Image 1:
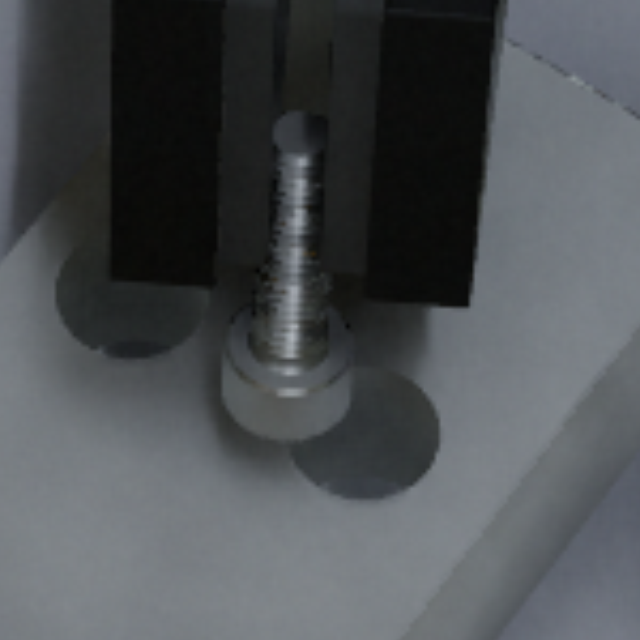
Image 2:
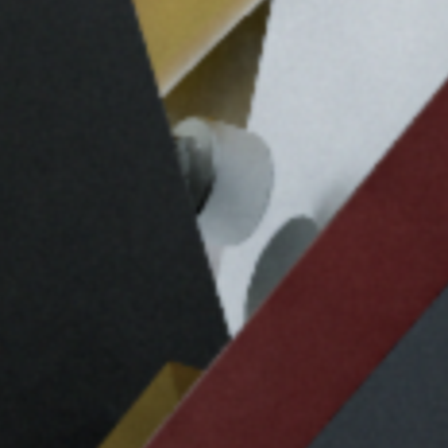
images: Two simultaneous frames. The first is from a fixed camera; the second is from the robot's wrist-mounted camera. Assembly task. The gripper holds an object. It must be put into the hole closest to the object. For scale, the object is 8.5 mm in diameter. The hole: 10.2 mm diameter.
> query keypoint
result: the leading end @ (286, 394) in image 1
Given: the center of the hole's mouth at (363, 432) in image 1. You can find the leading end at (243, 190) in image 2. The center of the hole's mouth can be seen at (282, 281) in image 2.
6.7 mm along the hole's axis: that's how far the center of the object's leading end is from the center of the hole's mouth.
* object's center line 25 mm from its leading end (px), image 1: (300, 144)
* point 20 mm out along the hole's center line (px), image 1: (369, 279)
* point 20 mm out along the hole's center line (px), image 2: (54, 183)
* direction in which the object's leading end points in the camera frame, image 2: [0.83, 0.35, 0.44]
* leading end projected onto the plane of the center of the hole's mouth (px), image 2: (318, 224)
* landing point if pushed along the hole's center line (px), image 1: (285, 444)
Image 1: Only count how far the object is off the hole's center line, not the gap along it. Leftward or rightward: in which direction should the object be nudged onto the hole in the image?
Rightward
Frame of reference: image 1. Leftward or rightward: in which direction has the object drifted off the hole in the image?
Leftward
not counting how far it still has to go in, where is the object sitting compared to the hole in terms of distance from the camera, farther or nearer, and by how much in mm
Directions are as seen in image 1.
nearer, 1 mm
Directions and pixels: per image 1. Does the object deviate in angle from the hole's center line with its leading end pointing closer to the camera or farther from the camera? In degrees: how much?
closer, 9°
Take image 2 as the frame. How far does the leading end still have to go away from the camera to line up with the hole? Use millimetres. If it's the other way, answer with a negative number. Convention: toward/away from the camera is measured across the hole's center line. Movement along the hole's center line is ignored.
2
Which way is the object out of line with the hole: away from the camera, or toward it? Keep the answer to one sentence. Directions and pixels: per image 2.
It is out of line toward the camera.
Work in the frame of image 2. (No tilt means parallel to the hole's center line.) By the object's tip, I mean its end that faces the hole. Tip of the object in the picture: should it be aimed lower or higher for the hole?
lower
